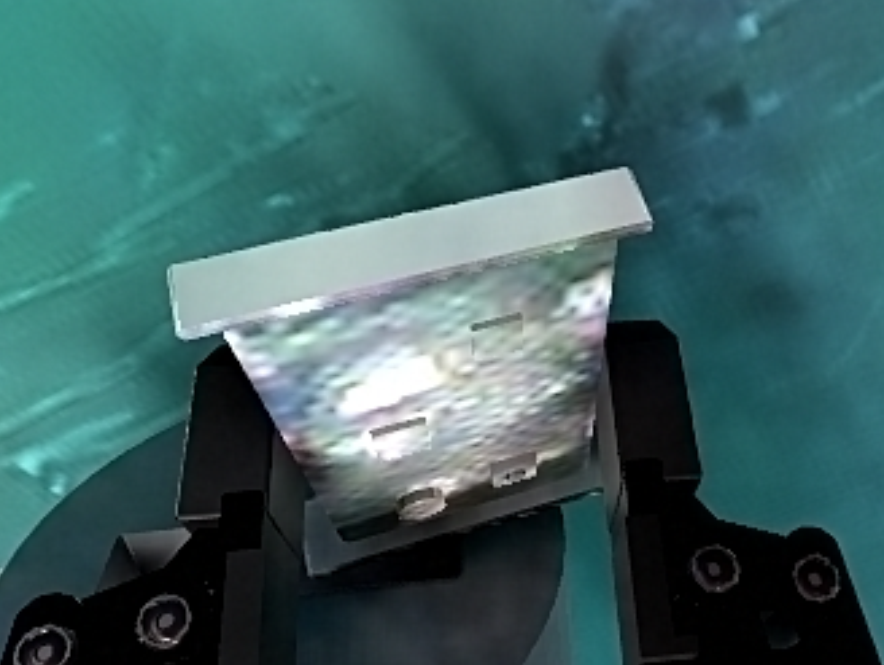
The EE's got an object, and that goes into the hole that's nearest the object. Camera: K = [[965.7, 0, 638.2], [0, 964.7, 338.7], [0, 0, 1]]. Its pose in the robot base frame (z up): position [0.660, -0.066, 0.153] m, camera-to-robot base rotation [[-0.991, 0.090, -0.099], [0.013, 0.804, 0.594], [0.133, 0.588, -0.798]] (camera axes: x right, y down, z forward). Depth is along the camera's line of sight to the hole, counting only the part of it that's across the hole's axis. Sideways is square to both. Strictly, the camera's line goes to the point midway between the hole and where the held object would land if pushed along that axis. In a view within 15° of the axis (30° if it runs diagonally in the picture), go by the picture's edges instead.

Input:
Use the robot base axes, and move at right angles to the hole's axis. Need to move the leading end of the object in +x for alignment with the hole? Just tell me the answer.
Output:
yes

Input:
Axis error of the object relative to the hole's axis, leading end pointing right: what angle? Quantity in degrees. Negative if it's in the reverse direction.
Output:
3

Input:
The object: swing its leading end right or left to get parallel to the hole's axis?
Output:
left

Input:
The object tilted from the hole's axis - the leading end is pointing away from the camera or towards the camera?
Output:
away

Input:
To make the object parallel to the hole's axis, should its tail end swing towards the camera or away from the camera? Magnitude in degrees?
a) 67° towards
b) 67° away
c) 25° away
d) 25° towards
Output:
c

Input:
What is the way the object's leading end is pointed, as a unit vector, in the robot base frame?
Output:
[0.05, 0.90, -0.42]

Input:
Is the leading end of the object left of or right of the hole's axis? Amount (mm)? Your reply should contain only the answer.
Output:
25 mm right

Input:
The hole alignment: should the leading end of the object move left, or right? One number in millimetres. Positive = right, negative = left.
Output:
-25

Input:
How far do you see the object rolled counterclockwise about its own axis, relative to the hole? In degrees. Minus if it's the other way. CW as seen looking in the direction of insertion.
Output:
13

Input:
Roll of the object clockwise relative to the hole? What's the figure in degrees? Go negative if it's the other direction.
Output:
-13

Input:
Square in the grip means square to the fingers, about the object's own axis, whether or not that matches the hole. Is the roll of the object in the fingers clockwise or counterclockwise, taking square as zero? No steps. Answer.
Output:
counterclockwise
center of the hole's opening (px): (285, 555)
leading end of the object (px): (465, 495)
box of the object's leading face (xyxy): [296, 419, 627, 581]
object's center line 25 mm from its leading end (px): (452, 424)
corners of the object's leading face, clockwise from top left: (296, 506), (604, 419), (627, 486), (310, 581)
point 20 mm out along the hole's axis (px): (248, 449)
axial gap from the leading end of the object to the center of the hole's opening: 4 mm
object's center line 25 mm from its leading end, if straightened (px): (442, 356)
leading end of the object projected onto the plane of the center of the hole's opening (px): (469, 515)
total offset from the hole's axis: 26 mm
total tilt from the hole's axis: 25°
